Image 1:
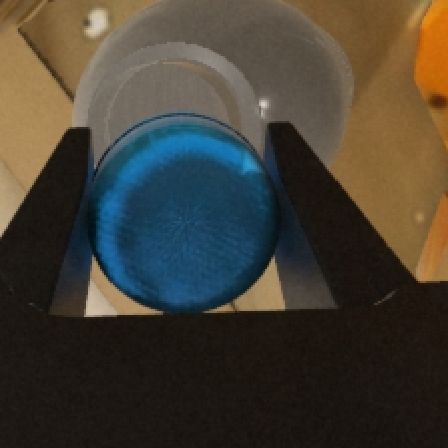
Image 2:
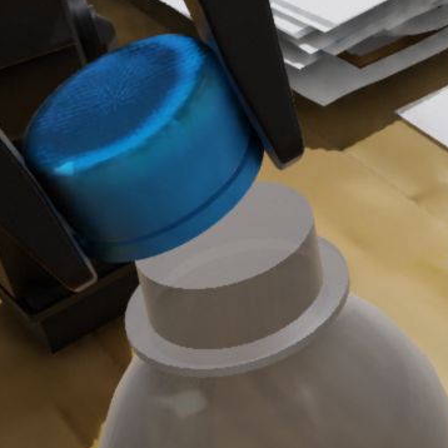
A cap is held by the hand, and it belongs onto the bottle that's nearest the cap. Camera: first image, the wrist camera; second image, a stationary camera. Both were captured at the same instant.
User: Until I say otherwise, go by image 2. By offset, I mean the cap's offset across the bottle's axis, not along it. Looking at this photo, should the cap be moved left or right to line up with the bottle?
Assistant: It should be moved right.

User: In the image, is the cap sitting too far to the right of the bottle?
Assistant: No

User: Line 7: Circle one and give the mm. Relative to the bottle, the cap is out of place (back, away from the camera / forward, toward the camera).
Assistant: Back, away from the camera, 10.3 mm

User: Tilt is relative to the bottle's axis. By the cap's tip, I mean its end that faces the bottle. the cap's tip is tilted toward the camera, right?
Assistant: no

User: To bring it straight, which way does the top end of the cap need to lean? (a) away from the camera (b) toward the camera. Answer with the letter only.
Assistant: a

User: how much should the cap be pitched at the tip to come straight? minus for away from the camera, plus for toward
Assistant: +3°

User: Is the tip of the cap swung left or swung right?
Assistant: It's swung right.

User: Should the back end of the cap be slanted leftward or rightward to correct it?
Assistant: It should be slanted rightward.
